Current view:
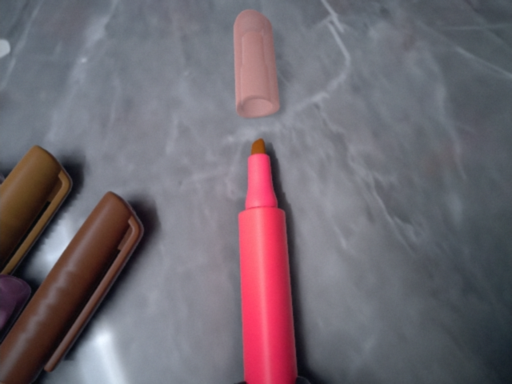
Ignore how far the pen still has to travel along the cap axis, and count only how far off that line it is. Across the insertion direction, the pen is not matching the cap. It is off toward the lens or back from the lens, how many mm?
Back from the lens, 2.1 mm.
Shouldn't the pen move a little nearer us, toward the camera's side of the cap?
Yes
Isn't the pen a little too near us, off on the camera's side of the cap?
No
